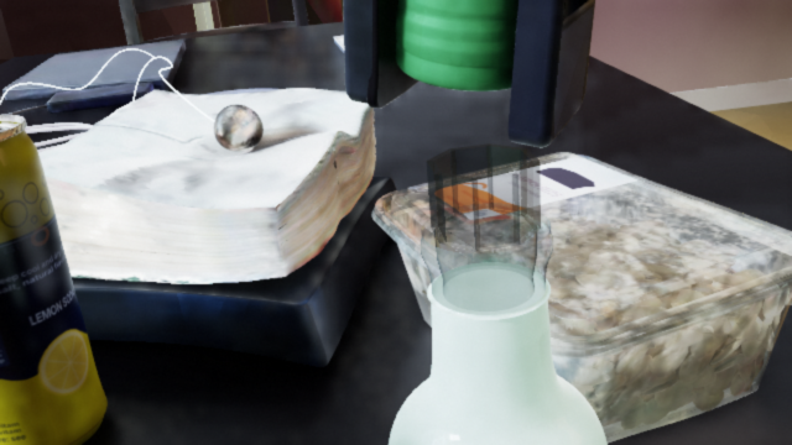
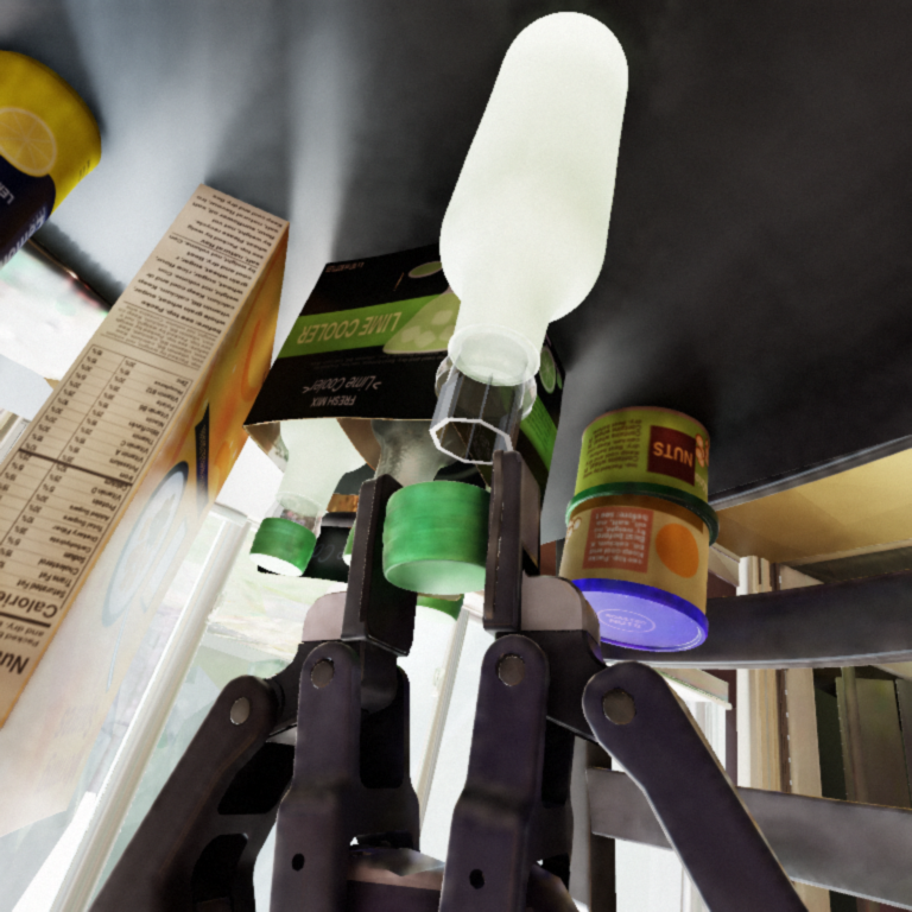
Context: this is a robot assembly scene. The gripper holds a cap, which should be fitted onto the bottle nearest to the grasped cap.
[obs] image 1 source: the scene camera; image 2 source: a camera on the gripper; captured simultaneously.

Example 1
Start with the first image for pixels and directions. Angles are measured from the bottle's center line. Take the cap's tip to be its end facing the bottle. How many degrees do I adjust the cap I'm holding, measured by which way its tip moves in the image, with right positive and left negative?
8°
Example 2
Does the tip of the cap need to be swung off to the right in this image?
Yes.
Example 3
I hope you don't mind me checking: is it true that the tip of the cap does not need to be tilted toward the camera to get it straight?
No
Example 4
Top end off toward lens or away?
toward
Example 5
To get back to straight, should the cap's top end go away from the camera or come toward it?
Away
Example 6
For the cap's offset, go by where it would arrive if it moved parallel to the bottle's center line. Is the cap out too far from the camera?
Yes
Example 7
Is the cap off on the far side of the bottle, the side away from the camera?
Yes
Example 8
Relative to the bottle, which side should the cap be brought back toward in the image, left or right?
Right
